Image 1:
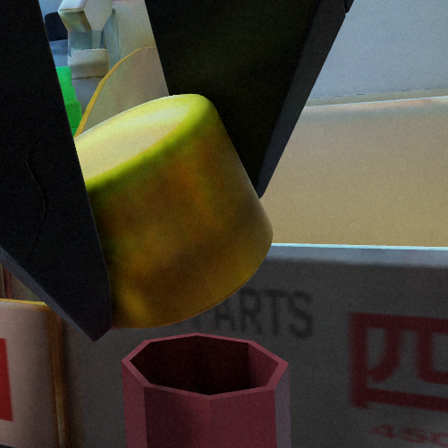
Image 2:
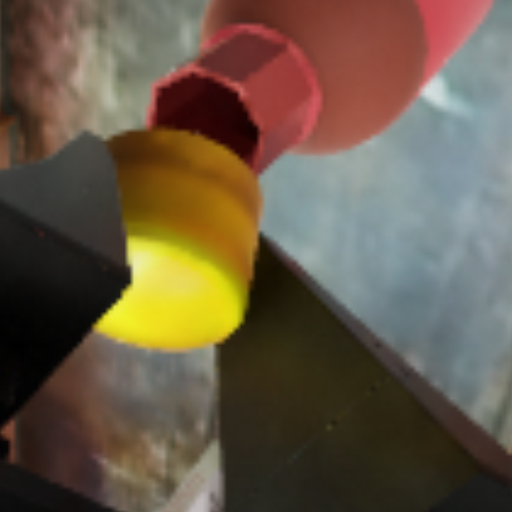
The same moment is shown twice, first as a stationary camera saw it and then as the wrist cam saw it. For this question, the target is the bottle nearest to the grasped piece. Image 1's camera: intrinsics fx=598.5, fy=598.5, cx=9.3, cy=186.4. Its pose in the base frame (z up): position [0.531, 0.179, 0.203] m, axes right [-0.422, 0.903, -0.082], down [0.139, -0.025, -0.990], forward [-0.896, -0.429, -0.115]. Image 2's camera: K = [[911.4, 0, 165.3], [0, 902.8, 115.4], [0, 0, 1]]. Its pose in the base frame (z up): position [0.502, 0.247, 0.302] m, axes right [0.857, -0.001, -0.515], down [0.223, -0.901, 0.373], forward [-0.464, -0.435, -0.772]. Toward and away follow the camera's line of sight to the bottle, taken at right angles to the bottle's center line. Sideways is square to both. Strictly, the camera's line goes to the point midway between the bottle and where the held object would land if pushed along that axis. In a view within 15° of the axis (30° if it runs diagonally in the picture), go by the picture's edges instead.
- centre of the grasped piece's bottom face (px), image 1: (177, 271)
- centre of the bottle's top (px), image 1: (202, 361)
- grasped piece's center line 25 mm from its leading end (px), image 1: (112, 149)
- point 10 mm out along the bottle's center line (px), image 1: (199, 308)
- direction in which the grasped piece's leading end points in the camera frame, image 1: [0.50, 0.83, 0.24]
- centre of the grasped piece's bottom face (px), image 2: (173, 184)
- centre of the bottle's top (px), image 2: (203, 130)
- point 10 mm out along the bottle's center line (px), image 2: (178, 150)
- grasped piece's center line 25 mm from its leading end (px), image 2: (145, 293)
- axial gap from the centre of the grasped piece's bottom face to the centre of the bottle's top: 17.7 mm
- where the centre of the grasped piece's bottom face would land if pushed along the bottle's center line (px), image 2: (218, 146)
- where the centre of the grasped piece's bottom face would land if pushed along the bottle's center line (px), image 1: (182, 367)
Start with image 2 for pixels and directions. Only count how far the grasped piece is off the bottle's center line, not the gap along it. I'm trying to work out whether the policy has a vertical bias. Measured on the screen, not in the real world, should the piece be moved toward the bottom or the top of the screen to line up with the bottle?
Top
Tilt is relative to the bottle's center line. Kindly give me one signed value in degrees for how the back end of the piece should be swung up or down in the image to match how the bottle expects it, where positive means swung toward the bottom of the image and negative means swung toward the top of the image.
-26.5°
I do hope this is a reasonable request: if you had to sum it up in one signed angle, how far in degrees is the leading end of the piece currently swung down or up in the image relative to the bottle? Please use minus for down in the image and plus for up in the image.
+26.5°
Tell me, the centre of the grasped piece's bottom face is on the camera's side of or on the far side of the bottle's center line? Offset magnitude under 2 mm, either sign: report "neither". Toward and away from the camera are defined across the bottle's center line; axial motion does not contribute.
neither
